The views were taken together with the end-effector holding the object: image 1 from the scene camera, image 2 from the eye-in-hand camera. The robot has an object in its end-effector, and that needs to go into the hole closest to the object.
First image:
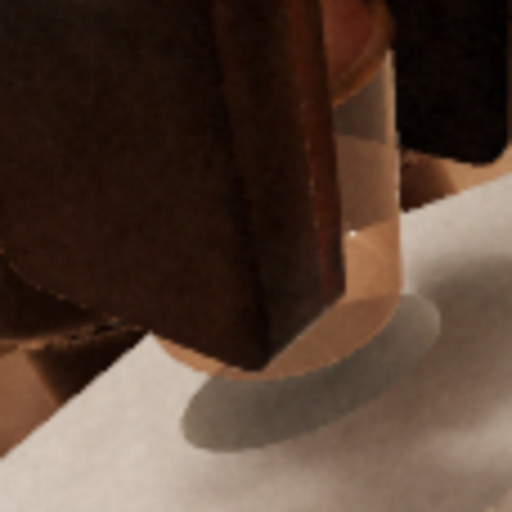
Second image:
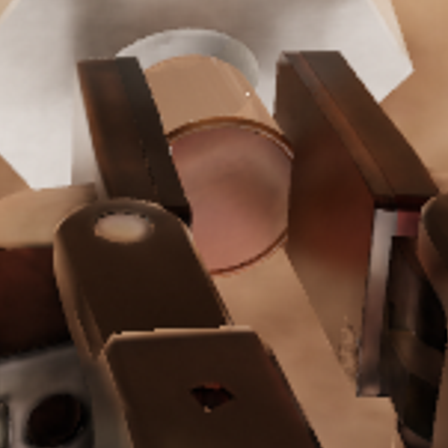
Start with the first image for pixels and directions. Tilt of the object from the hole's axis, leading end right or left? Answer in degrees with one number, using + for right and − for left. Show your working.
Leading end at (272, 300)
10 mm back along its center line: (252, 176)
If it were straight, that would be at (211, 172)
The difference has a component of 34.8 px right
At about 15.5 px/mm, that's 34.8 / 15.5 = 2.2 mm
Its tail end leans asin(2.2 / 10) = 13° that way, so its leading end points left
Final answer: -13
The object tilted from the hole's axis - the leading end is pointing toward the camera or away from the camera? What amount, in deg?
Away, 18°
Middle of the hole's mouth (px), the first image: (306, 370)
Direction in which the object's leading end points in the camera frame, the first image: [0.25, 0.73, 0.64]
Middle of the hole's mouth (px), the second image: (177, 85)
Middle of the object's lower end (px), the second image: (183, 120)
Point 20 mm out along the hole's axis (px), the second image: (200, 213)
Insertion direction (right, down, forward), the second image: [-0.02, -0.73, 0.68]
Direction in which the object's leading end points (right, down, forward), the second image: [-0.03, -0.42, 0.91]
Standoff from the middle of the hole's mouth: 5.8 mm
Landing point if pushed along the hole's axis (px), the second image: (177, 85)
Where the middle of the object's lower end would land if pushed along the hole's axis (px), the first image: (306, 369)
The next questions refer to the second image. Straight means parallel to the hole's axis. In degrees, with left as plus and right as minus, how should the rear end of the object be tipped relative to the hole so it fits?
+6°
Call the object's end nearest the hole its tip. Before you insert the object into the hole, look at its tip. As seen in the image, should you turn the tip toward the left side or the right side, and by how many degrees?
The right side, 6 degrees
